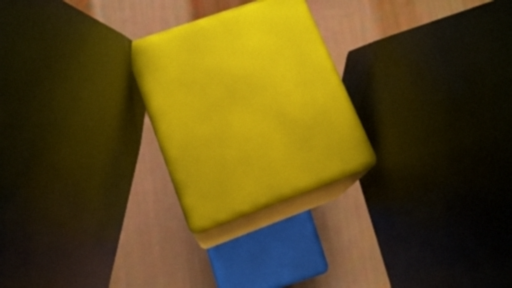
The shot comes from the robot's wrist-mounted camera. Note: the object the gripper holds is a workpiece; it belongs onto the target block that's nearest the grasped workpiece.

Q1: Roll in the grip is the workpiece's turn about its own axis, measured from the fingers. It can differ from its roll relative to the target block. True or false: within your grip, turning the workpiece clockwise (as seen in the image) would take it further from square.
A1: False
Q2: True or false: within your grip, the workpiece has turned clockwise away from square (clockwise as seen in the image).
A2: False
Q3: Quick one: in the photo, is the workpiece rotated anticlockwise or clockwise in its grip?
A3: It's rotated anticlockwise in its grip.
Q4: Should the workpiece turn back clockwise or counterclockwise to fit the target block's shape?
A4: clockwise
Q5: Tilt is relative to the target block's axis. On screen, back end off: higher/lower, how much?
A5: Higher, 5°
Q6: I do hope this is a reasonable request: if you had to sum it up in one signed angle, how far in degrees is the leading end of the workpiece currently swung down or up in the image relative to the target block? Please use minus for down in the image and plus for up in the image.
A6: -5°
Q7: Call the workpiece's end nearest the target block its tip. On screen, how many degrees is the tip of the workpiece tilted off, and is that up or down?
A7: 5°, down
